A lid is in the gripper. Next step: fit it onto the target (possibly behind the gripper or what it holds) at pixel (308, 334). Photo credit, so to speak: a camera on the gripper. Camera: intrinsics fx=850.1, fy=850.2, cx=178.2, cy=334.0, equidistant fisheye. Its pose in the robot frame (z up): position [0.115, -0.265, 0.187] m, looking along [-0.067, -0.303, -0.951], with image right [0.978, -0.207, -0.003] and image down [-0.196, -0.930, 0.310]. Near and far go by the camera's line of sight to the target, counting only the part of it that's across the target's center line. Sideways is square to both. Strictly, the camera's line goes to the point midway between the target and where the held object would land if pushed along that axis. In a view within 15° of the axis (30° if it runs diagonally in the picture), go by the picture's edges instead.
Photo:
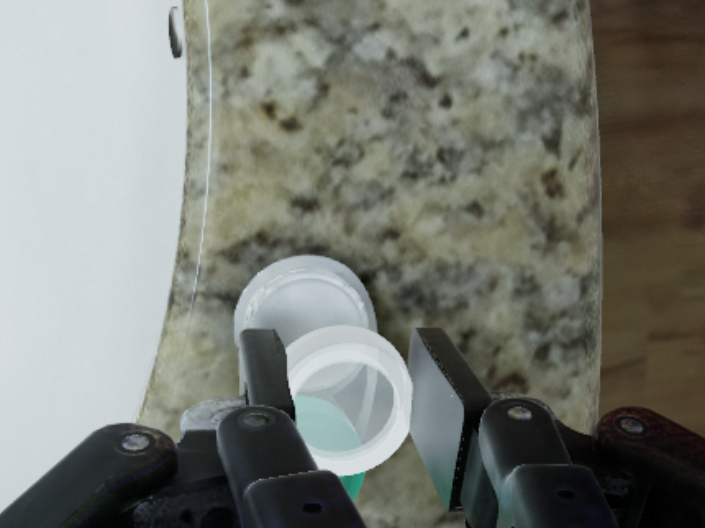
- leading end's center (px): [337, 395]
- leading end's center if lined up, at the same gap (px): [312, 343]
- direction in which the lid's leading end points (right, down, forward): [0.00, -0.32, 0.95]
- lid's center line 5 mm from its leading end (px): [341, 405]

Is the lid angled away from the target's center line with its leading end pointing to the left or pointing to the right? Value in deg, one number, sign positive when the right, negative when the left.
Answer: 0
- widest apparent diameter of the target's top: 125 px
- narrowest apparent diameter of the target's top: 117 px
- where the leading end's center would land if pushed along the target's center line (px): [332, 384]

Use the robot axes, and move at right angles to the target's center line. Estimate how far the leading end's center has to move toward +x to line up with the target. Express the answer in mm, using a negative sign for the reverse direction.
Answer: -3.5

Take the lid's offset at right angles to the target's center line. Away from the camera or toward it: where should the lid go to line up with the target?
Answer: Toward it

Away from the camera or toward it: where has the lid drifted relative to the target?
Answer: Away from it

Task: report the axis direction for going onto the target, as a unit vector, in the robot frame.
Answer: [0.00, 0.00, -1.00]

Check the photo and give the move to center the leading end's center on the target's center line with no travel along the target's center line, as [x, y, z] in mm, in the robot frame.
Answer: [-3.5, 12.7, 0.0]
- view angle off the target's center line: 20°
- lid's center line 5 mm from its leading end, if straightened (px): [341, 404]

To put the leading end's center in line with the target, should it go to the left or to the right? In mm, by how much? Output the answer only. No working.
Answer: 0.3 mm left
